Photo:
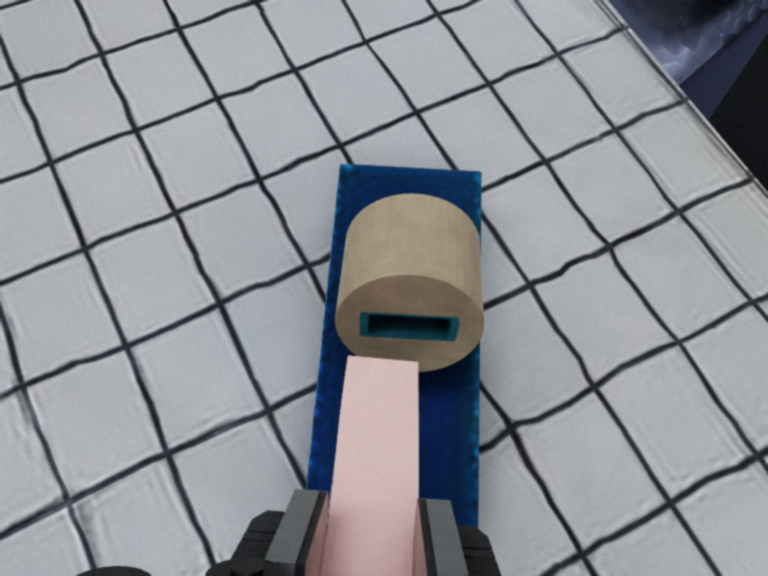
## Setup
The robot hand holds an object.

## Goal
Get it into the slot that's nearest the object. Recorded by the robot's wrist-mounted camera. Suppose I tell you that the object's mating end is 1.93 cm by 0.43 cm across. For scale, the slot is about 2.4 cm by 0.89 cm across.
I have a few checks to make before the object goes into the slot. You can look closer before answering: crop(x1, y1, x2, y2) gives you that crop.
crop(160, 136, 600, 576)
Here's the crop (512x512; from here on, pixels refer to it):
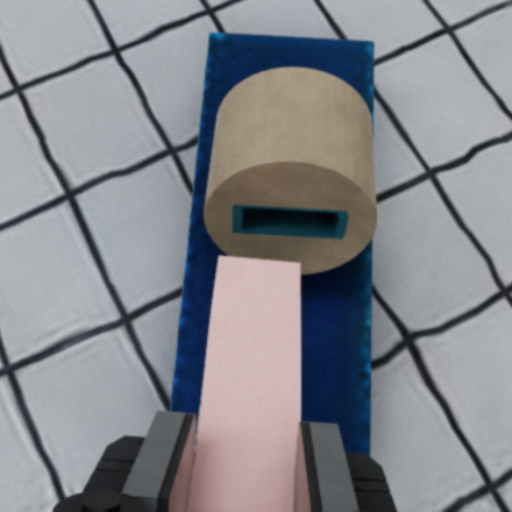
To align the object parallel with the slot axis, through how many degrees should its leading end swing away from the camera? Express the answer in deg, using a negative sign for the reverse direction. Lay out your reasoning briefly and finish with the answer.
If it were straight, the object would be seen about 51° from end-on
It's seen about 48° from end-on
Its tail end leans 51 - 48 = 3° towards the camera, so its leading end points away from the camera
Final answer: -3
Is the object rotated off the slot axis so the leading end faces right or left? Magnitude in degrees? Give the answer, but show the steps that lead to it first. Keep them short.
Leading end at [259, 263]
50 mm back along its center line: [244, 463]
If it were straight, that would be at [244, 472]
The difference has a component of 0.2 px left
At about 5.36 px/mm, that's 0.2 / 5.36 = 0.0 mm
Its tail end leans asin(0.0 / 50) = 0° that way
Final answer: 0°
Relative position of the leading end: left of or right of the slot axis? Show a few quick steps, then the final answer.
Leading end at [259, 263], slot at [289, 222]
Gap along the axis ≈ 18.1 mm
Pushed straight in, it lands at [263, 205]
Its miss has a component of 27.0 px left
Scale that way ≈ 4.06 px/mm
Offset = 27.0 / 4.06 = 6.7 mm
Final answer: Left
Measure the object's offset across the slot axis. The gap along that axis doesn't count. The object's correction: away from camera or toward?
Away from the camera.
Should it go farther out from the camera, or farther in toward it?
Farther out from the camera, 5.6 mm.
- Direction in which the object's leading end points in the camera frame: [0.05, -0.66, 0.75]
